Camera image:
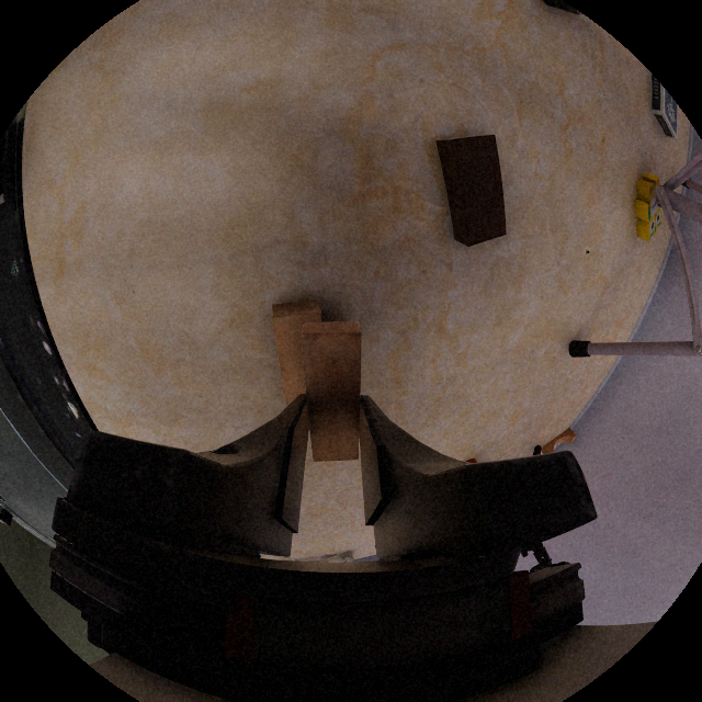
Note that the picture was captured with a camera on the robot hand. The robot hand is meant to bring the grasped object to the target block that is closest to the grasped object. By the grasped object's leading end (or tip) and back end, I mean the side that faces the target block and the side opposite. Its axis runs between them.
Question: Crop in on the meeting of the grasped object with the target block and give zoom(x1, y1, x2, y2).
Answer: zoom(210, 230, 460, 480)
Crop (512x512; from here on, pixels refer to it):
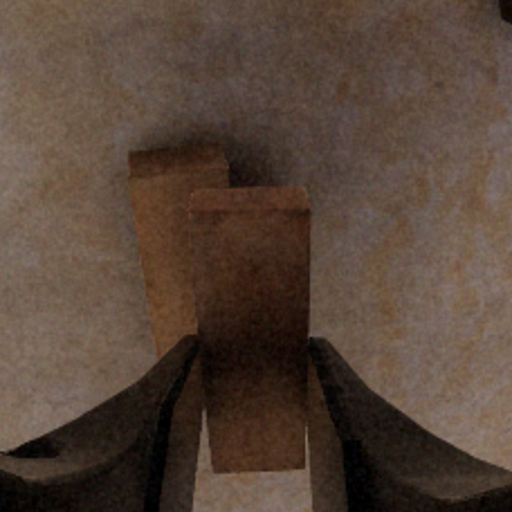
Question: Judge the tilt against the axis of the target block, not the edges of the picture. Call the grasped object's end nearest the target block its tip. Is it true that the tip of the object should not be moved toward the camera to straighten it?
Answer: No
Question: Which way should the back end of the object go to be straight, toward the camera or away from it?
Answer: Away from the camera, by 13°.
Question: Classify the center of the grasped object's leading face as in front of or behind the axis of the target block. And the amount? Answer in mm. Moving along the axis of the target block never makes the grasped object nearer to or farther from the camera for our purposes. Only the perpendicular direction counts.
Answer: 2 mm in front
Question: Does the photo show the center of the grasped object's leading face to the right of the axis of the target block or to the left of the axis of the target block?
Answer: Right
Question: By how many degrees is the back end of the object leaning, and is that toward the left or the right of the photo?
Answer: 8°, toward the left.
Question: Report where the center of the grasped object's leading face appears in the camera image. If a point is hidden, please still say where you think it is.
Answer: (252, 328)
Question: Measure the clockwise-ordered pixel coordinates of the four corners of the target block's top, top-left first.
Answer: (126, 177), (230, 165), (238, 372), (160, 383)
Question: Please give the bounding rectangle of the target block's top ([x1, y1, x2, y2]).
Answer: [126, 165, 238, 383]
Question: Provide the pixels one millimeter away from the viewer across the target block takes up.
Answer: 2.7
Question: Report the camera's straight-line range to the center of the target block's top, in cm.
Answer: 16.5 cm
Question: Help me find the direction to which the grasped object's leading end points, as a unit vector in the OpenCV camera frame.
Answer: [-0.08, -0.42, 0.90]
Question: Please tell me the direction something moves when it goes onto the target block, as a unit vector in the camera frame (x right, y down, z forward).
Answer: [-0.25, -0.58, 0.78]
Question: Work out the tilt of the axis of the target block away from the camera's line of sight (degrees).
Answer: 40
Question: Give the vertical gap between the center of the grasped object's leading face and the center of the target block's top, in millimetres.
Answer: 22
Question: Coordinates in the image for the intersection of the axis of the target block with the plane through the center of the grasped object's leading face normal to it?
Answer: (199, 345)
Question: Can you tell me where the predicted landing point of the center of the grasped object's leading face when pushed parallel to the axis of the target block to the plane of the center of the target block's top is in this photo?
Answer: (236, 274)
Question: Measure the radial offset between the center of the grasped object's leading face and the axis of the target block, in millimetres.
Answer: 14
